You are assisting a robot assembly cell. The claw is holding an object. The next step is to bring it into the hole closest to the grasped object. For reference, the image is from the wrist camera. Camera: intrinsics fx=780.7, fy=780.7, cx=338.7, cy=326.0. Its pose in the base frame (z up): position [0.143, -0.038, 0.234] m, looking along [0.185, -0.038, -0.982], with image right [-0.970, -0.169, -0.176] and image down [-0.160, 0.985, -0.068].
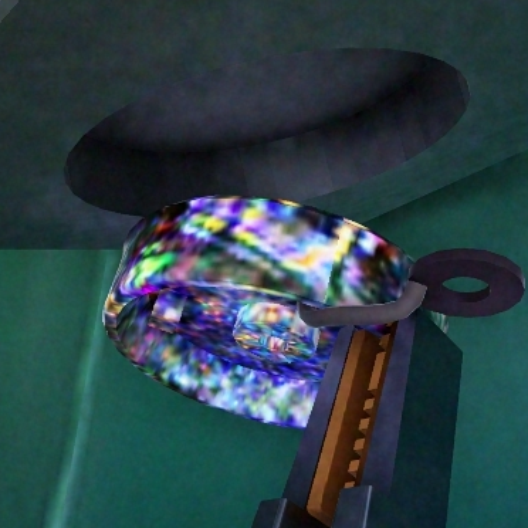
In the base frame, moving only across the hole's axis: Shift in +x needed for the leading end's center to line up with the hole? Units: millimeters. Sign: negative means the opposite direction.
-9.3
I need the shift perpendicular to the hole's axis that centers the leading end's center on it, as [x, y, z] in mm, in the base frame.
[-9.3, -4.0, 31.9]
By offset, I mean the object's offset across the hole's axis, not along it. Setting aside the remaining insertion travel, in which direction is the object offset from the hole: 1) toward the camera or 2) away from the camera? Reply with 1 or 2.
2
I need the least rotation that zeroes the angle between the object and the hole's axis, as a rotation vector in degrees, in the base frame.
[-23, -10, 20]
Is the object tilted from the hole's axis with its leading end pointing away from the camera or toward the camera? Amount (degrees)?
Away, 22°
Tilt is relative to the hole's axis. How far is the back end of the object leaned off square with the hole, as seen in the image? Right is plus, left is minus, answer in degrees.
-24°
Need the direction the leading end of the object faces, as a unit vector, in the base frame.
[0.04, -0.91, -0.42]
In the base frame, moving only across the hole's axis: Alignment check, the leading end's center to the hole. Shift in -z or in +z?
+z
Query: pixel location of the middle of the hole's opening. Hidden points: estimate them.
(273, 150)
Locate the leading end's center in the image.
(287, 290)
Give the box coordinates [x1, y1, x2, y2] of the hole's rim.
[65, 48, 468, 218]
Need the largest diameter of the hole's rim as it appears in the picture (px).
416 px
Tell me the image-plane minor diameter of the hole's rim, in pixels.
147 px
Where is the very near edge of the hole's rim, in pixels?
(255, 59)
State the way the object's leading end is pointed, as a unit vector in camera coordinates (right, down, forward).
[0.19, -0.87, 0.45]
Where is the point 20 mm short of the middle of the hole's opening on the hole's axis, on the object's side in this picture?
(296, 251)
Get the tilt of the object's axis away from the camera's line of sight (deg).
61°
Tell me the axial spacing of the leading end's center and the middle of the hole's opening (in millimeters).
21.2 mm
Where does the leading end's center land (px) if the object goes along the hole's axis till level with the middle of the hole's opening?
(267, 202)
